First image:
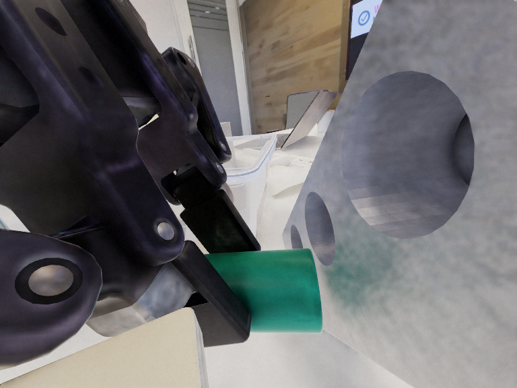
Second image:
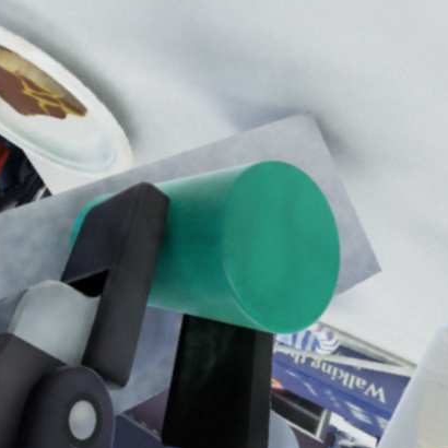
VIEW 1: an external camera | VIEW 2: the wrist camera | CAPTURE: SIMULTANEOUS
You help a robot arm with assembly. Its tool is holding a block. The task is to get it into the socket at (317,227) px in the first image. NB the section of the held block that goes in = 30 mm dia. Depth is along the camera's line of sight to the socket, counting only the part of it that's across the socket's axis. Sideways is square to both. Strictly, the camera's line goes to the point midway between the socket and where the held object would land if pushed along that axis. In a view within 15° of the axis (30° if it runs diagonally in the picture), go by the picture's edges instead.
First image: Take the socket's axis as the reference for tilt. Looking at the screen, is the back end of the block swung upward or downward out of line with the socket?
upward

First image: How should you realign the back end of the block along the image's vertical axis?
Tilt it down

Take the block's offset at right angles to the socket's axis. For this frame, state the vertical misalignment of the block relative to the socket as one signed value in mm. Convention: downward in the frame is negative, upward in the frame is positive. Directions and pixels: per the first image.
-22.5 mm

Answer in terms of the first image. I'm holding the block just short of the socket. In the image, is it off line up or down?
down

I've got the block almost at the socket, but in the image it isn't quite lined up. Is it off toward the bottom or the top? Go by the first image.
bottom

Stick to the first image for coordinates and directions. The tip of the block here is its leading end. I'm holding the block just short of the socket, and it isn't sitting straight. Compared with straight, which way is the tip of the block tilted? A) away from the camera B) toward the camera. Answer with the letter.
B

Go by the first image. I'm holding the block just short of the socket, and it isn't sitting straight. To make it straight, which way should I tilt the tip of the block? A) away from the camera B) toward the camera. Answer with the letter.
A
